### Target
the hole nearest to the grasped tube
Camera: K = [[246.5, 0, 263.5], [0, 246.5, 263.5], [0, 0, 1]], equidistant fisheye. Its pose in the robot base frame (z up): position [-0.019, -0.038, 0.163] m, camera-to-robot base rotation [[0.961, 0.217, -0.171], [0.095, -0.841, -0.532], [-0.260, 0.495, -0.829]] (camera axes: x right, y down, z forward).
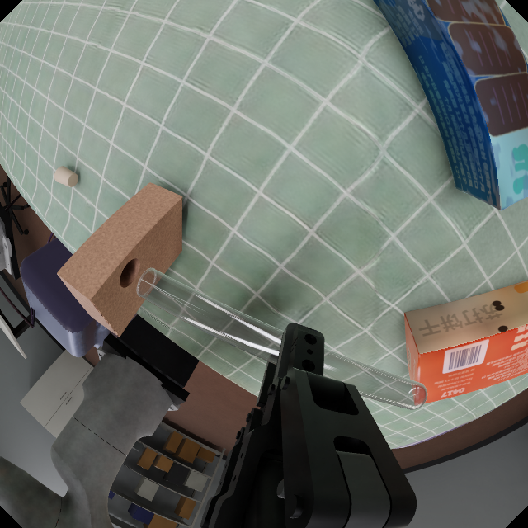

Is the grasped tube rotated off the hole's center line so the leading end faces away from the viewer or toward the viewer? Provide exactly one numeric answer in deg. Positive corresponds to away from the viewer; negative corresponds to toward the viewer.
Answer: 4
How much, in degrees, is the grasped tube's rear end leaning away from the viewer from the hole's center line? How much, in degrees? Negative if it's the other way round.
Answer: -4
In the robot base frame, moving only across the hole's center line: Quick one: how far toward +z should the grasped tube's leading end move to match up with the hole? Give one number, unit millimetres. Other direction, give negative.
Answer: 1
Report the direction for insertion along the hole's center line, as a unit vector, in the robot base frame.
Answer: [-0.96, 0.27, 0.00]
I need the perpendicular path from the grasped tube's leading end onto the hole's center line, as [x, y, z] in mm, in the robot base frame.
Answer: [0.2, 0.9, 1.3]
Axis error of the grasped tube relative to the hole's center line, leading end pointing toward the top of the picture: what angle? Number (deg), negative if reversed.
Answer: -1
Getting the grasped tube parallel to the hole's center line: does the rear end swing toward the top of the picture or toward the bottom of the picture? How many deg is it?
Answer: 1° down
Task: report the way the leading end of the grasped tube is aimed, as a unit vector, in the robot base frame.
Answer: [-0.98, 0.21, -0.03]
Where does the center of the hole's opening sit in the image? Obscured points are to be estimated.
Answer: (130, 273)
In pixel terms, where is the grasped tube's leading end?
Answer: (146, 282)
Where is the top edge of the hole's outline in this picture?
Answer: (138, 259)
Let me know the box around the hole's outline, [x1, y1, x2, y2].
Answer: [119, 258, 139, 287]
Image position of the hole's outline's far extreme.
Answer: (136, 276)
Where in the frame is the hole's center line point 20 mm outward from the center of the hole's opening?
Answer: (154, 288)
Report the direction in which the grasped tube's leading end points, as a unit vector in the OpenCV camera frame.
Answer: [-0.91, -0.40, 0.08]
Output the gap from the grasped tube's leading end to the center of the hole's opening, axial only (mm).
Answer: 12
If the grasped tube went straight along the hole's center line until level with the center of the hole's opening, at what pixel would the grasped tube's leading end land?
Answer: (131, 273)
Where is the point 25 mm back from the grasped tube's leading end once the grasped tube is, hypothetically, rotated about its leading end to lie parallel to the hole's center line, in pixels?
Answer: (179, 301)
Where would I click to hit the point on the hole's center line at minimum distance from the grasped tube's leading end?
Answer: (144, 282)
